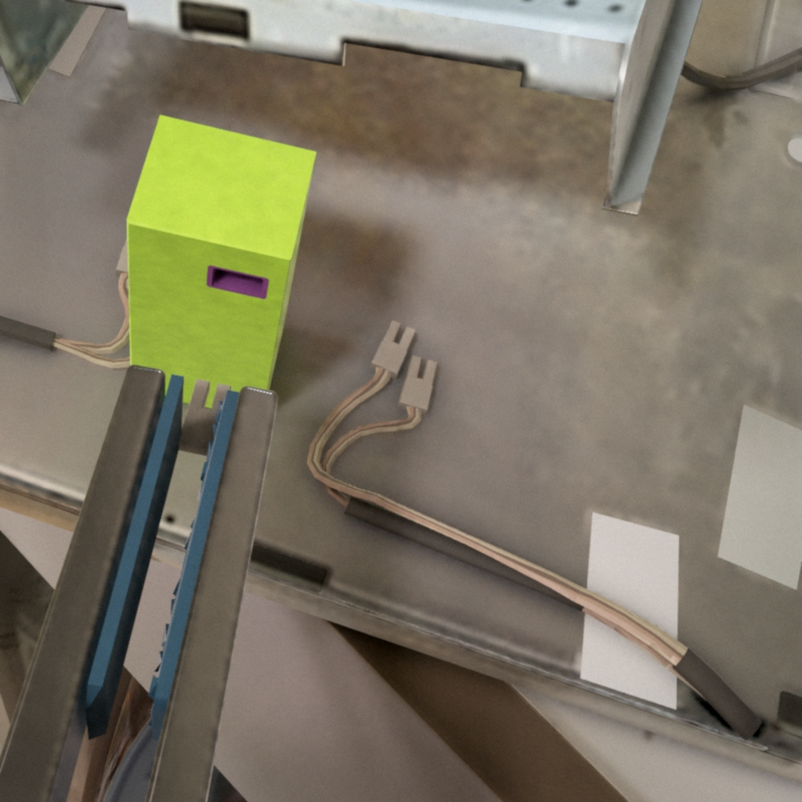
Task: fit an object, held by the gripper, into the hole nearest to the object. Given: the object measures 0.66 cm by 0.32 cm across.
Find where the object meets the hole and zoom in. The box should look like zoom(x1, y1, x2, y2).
zoom(100, 230, 380, 510)
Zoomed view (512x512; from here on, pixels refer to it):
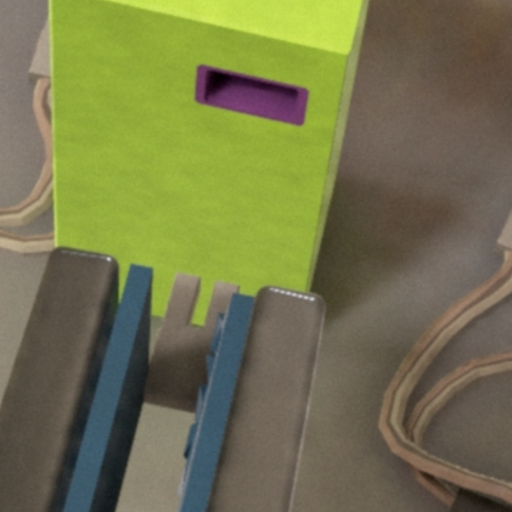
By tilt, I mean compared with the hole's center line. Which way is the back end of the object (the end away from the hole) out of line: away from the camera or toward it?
Toward it
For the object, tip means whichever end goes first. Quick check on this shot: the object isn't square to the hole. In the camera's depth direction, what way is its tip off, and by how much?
Away from the camera, 3°
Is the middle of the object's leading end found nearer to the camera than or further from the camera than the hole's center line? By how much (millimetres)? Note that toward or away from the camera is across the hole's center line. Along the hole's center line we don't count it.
Nearer, 2.2 mm
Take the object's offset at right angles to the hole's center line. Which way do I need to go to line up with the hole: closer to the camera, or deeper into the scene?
Deeper into the scene.
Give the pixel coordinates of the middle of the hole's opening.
(251, 95)
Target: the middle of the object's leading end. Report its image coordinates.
(207, 285)
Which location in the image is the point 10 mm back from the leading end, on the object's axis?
(183, 374)
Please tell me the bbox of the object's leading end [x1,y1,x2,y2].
[175, 270, 240, 300]
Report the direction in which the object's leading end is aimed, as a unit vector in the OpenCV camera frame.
[0.15, -0.84, 0.52]
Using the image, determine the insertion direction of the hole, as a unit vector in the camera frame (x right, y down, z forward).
[0.15, -0.86, 0.48]
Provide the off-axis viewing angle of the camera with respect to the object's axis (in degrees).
60 degrees
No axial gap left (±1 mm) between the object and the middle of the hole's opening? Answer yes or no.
No
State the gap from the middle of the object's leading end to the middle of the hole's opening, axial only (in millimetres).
23.6 mm
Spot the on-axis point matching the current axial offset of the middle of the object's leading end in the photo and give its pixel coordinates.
(200, 294)
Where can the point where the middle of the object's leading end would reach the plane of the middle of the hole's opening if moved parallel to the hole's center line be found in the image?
(259, 85)
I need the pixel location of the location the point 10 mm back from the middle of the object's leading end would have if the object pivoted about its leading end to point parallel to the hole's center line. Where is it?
(184, 376)
